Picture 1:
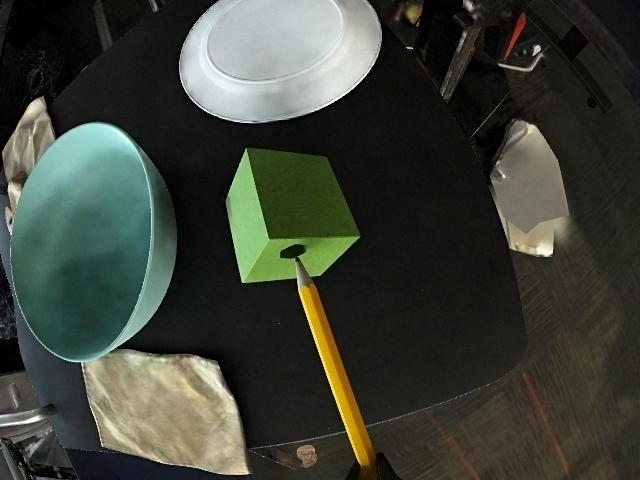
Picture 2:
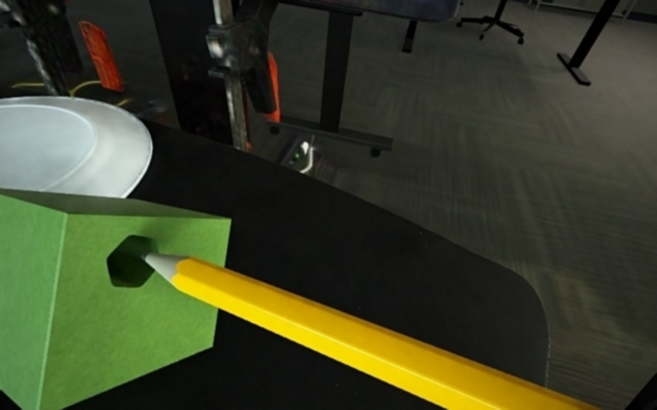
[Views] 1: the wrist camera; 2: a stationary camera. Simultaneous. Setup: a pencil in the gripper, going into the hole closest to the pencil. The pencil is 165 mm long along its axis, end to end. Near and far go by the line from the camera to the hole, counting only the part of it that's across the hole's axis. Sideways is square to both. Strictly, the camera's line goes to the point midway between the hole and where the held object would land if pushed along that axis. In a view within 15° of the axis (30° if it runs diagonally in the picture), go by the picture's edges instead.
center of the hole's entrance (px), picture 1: (293, 251)
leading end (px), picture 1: (296, 257)
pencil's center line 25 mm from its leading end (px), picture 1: (314, 311)
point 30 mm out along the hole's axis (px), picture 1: (313, 314)
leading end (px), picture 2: (143, 255)
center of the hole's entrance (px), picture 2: (135, 261)
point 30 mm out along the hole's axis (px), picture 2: (225, 292)
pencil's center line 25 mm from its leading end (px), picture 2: (224, 288)
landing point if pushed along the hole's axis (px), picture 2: (133, 251)
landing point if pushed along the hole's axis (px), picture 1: (294, 248)
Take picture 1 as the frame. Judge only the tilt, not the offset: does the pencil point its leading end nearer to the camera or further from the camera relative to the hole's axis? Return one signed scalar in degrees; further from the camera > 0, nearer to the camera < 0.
-5.5
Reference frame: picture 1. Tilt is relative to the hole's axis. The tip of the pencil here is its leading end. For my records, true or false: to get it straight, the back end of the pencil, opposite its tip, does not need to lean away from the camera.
True
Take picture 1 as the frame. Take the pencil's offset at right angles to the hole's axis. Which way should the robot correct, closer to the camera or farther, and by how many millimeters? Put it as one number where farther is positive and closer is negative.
+2.6 mm
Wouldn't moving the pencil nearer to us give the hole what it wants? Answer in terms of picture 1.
No
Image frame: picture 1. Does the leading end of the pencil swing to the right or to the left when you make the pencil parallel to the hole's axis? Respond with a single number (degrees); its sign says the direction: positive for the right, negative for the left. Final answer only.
0.8
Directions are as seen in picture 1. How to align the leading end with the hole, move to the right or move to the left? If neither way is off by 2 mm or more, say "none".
none
